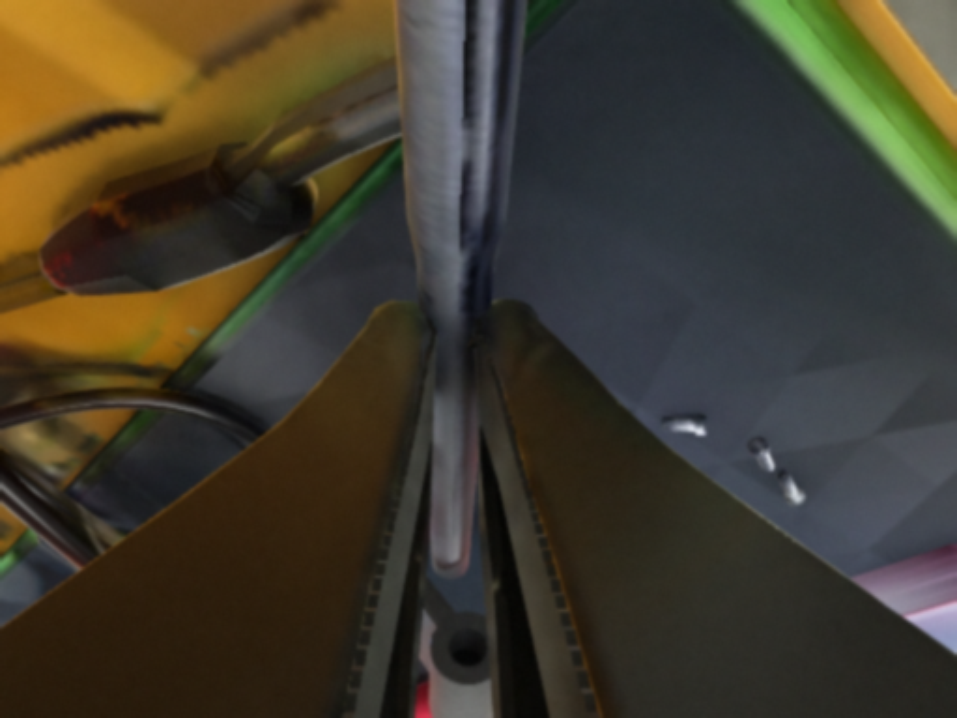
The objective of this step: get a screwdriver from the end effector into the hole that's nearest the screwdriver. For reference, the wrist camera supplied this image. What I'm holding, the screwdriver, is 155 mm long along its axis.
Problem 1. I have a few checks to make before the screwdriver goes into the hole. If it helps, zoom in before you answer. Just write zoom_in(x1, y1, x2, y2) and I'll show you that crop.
zoom_in(290, 398, 610, 718)
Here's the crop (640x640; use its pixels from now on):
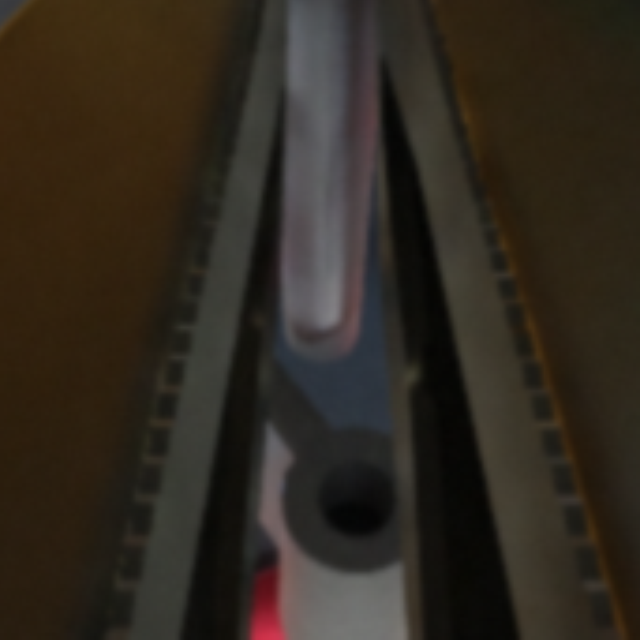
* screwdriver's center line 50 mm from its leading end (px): (324, 128)
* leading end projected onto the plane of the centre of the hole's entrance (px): (316, 424)
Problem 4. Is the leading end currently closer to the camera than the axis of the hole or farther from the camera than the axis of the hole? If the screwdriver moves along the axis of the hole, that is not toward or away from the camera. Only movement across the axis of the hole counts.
farther
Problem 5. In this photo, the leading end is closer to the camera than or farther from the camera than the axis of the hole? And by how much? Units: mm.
farther, 7.6 mm
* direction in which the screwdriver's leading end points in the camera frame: [-0.03, 0.48, 0.87]
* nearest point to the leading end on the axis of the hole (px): (365, 403)
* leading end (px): (321, 326)
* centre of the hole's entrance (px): (356, 498)
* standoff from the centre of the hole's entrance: 21.4 mm
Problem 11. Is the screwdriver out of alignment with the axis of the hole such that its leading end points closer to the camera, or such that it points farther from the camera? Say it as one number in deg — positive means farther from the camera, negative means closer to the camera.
+12
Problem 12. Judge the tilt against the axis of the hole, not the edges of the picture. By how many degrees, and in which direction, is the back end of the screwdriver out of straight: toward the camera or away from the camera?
12°, toward the camera
